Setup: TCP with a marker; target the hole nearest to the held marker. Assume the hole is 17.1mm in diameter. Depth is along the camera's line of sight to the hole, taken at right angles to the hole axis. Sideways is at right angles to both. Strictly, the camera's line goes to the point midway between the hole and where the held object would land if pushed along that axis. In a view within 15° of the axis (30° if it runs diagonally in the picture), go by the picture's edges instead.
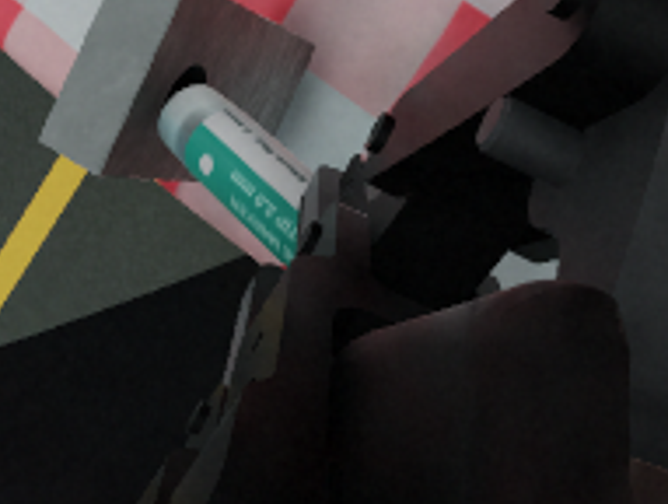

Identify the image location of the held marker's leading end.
(186, 113)

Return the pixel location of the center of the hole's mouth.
(184, 99)

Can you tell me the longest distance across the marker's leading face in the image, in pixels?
72 px

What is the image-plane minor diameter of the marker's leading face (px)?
48 px

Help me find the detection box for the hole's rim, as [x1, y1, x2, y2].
[160, 64, 206, 134]

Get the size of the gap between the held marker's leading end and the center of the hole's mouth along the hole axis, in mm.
6 mm

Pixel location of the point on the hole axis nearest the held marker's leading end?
(204, 110)

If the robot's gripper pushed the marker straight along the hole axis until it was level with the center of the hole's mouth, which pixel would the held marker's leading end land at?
(165, 102)

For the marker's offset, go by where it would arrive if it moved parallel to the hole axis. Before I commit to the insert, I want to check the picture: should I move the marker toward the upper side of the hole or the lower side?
Move it toward the upper side in the picture.

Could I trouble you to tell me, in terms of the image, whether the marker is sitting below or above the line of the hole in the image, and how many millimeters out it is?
Below, 2 mm

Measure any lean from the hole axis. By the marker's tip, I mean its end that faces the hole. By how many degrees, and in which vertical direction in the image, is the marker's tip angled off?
12° up

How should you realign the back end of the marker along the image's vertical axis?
Tilt it up

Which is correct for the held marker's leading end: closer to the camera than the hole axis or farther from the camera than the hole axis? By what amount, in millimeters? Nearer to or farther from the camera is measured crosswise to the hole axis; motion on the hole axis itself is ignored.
closer, 8 mm

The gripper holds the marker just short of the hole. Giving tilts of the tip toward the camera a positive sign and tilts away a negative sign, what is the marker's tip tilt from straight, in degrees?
-19°

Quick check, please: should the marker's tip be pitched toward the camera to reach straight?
Yes
